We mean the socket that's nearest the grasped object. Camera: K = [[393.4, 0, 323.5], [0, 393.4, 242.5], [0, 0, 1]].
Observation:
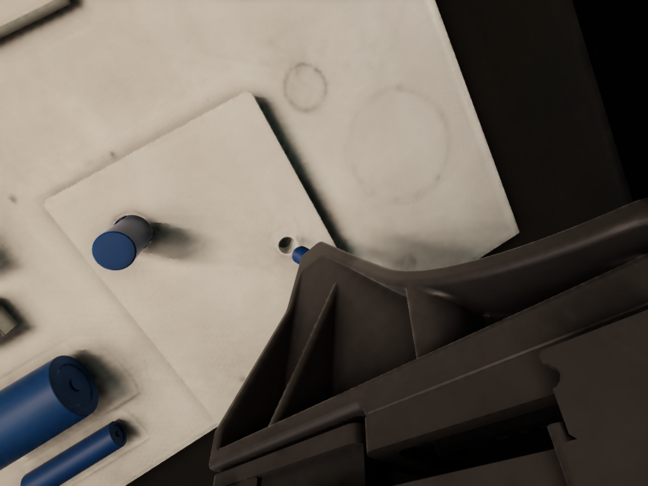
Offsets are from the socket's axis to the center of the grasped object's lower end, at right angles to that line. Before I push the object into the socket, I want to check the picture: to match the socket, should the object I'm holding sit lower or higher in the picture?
lower
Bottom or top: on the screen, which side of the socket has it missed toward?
top
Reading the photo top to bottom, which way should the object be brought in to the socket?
Toward the bottom
